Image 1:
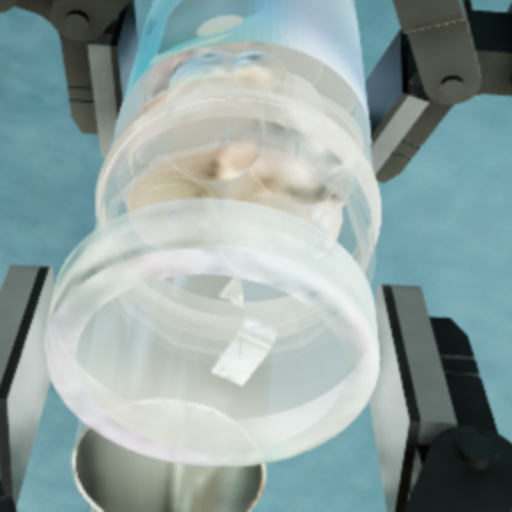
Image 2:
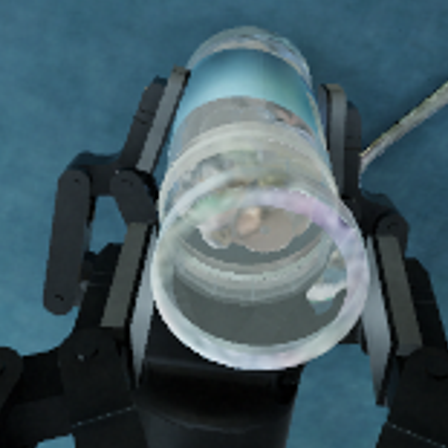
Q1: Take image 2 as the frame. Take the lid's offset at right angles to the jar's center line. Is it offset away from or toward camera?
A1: Toward
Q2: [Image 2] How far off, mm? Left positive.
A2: -2.2 mm
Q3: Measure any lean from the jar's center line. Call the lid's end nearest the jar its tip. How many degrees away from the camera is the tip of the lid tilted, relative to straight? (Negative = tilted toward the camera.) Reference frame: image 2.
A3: 8°
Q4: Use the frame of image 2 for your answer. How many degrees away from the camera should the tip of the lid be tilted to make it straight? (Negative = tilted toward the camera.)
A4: -8°
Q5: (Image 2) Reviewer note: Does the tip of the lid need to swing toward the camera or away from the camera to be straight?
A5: The tip needs to swing 8° toward the camera.
